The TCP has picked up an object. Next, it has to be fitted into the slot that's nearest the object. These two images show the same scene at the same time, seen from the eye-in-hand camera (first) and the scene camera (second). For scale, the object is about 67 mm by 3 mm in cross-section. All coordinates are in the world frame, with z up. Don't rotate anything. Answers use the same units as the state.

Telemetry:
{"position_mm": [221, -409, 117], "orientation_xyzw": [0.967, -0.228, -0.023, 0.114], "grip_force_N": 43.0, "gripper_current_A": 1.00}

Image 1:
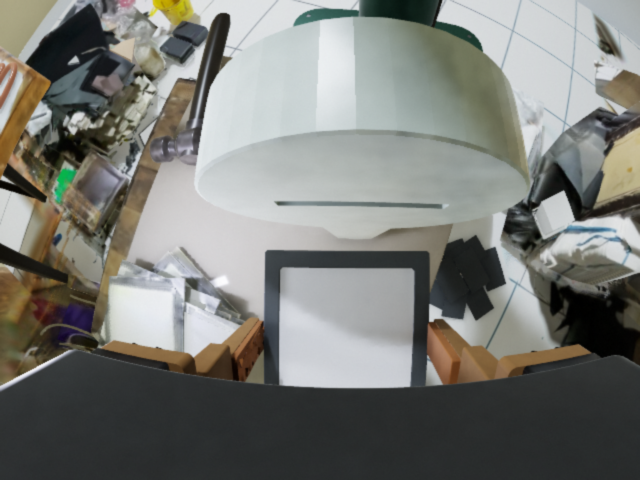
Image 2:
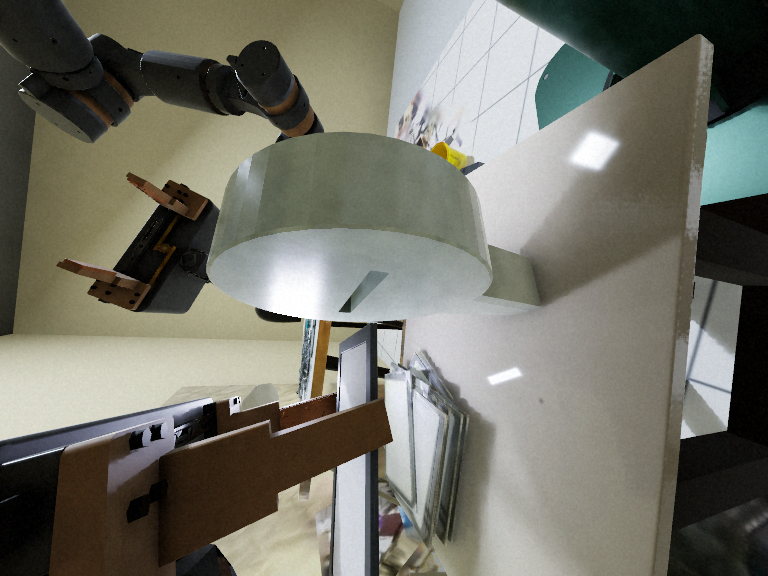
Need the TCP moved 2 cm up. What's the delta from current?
[0, 0, 20]
